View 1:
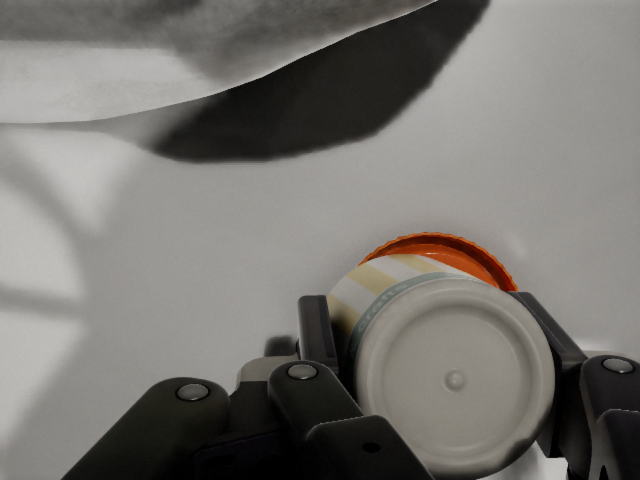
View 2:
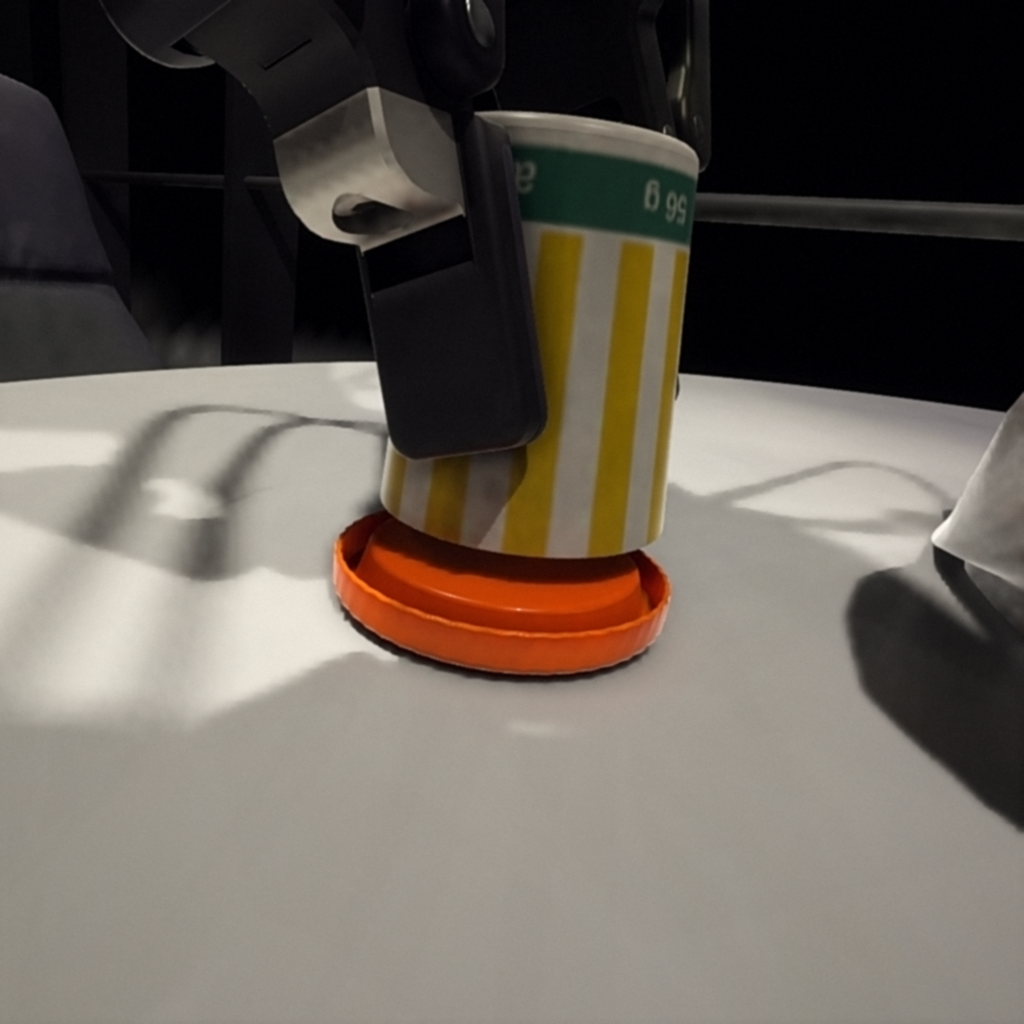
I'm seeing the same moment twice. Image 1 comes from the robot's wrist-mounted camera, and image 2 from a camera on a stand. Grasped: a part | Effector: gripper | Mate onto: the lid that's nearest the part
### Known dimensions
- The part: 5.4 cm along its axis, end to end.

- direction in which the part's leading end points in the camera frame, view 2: [-0.11, 0.94, 0.32]
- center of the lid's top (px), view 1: (432, 329)
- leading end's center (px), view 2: (522, 503)
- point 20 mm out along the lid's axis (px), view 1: (449, 337)
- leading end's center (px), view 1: (403, 343)
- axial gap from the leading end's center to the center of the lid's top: 4.7 mm
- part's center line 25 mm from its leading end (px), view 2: (541, 350)
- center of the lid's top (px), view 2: (506, 547)
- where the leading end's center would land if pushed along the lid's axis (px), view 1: (400, 341)
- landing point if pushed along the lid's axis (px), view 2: (518, 530)
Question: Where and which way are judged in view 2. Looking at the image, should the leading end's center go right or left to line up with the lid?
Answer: left
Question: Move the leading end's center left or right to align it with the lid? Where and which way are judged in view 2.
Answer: left
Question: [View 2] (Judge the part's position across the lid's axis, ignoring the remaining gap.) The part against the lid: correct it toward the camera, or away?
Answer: toward the camera
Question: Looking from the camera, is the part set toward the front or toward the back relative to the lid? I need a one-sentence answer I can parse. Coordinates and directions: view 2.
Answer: It is set toward the back.
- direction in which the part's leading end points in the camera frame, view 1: [-0.07, 0.01, 1.00]
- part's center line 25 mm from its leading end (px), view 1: (424, 358)
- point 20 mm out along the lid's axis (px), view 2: (523, 421)
